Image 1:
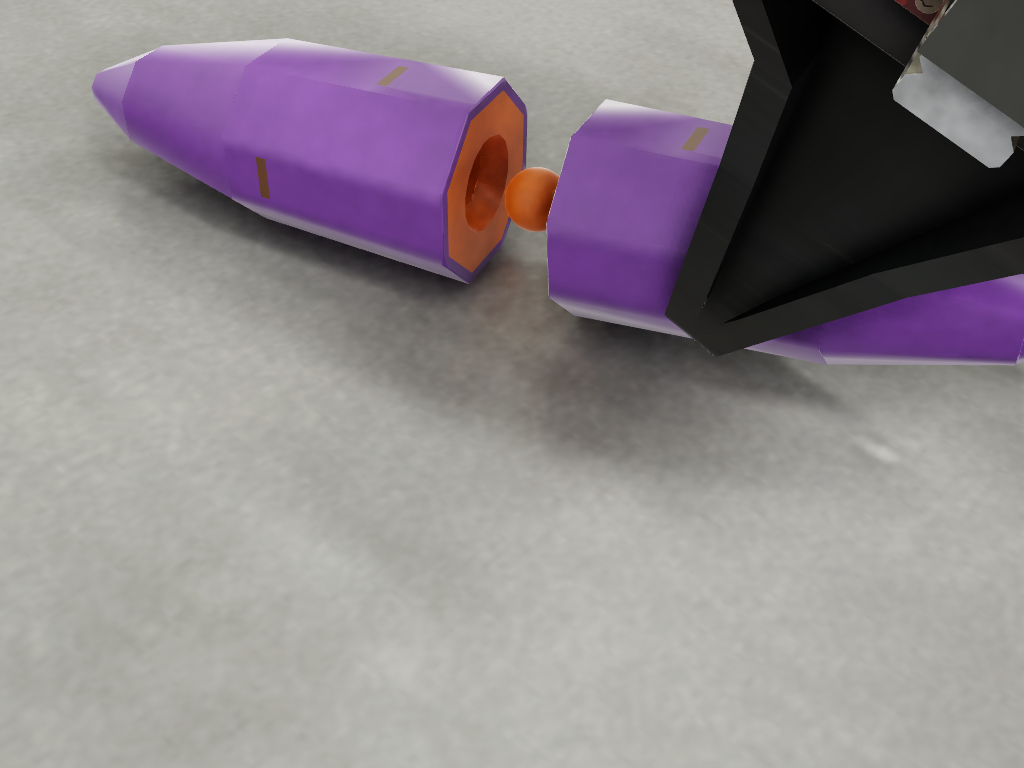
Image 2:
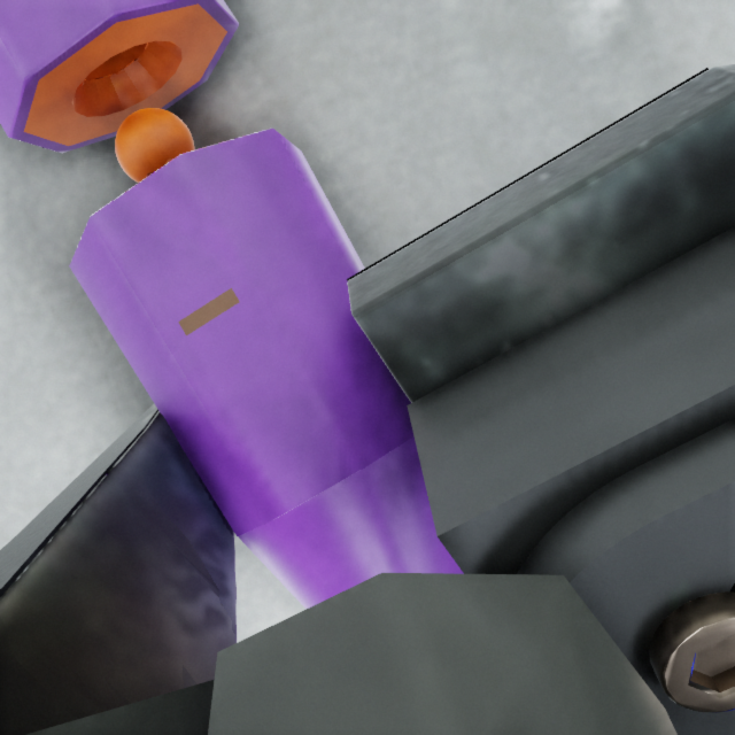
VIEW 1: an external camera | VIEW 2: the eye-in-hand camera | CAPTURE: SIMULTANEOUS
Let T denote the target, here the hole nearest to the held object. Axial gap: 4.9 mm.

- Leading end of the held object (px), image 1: (507, 193)
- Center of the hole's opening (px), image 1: (486, 183)
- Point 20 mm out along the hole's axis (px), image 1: (592, 211)
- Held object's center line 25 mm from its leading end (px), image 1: (644, 221)
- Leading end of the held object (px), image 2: (136, 115)
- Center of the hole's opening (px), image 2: (128, 79)
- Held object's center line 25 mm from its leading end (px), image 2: (223, 265)
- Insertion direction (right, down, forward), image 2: [-0.52, -0.85, -0.02]
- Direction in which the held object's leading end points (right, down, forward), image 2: [-0.50, -0.86, 0.05]
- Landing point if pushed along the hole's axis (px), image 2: (118, 86)
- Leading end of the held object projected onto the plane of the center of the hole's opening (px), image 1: (482, 187)

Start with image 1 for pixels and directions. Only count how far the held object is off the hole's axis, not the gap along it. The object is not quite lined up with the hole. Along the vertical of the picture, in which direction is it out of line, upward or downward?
Downward

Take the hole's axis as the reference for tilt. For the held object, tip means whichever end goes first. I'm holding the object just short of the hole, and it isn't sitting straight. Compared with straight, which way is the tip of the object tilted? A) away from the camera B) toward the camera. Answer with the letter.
A

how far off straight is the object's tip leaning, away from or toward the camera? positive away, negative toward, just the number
+3°

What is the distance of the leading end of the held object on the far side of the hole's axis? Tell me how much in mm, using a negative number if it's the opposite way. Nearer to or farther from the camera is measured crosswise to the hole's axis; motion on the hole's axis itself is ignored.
-1.5

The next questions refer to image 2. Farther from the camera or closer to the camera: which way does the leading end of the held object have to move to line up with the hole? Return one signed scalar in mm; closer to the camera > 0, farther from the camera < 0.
0.3
